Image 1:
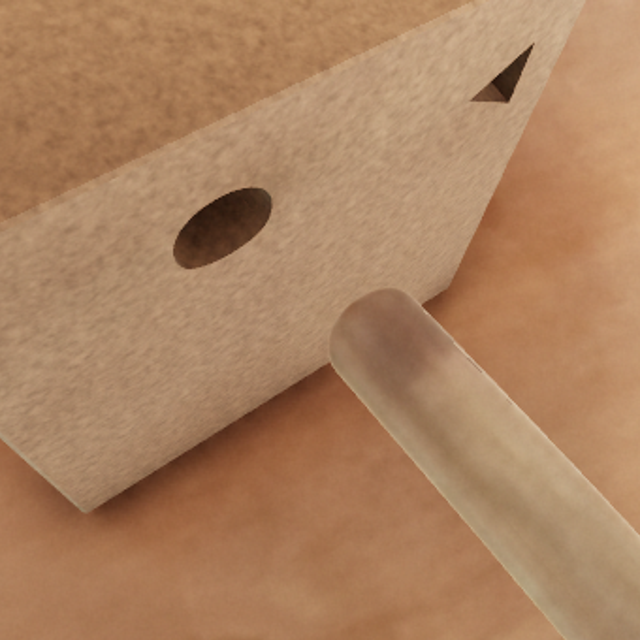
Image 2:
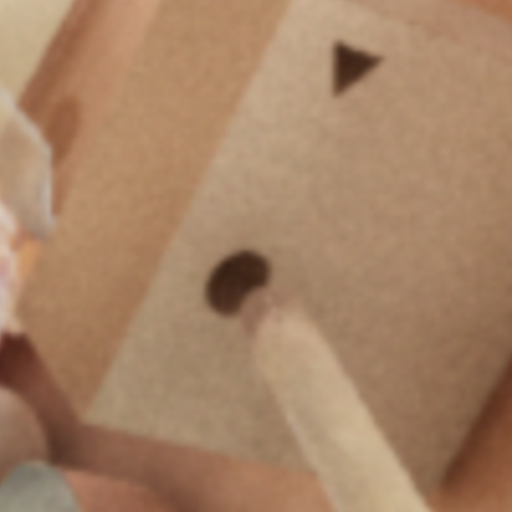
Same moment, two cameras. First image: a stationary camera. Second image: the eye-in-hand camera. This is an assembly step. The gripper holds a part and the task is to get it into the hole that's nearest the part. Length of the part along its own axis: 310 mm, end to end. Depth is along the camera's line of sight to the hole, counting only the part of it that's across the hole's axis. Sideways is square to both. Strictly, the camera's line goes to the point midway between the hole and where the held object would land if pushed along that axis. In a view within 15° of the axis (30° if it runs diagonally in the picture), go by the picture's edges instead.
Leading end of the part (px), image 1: [357, 315]
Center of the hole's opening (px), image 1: [224, 229]
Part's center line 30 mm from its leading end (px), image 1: [543, 521]
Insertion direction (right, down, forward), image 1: [-0.60, -0.79, 0.12]
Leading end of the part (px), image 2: [265, 308]
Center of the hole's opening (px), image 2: [238, 284]
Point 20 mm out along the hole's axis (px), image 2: [283, 337]
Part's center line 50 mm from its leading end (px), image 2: [347, 452]
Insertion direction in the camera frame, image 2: [-0.35, -0.49, 0.80]
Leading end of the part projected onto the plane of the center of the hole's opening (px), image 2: [221, 256]
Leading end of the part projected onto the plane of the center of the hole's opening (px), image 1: [253, 181]
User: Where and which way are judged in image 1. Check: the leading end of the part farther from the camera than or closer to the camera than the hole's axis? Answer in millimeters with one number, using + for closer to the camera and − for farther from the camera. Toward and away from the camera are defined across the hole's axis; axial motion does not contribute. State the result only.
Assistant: 4.4
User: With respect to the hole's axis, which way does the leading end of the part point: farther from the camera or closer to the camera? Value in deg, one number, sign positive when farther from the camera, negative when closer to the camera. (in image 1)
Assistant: 10
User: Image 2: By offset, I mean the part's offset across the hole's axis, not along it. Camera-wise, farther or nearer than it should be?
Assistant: Nearer
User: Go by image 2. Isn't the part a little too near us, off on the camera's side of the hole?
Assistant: Yes
